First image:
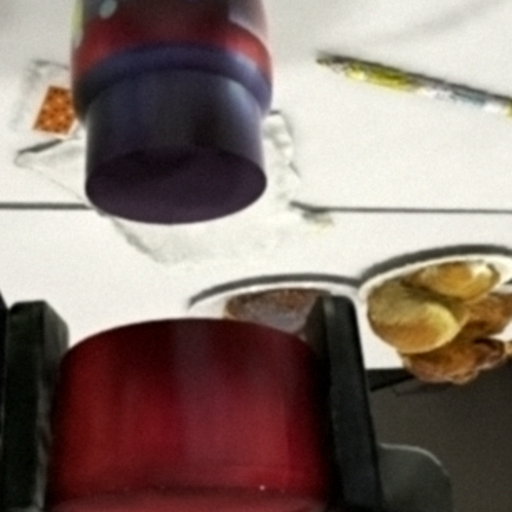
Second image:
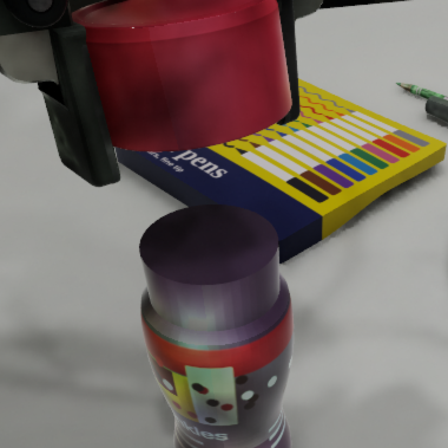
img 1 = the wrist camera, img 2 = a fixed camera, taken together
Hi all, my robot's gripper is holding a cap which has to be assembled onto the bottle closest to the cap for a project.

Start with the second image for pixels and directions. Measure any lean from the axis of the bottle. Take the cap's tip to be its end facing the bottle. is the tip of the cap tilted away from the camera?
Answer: no
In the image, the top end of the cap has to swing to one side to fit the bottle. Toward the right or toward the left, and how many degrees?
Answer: Toward the right, 7°
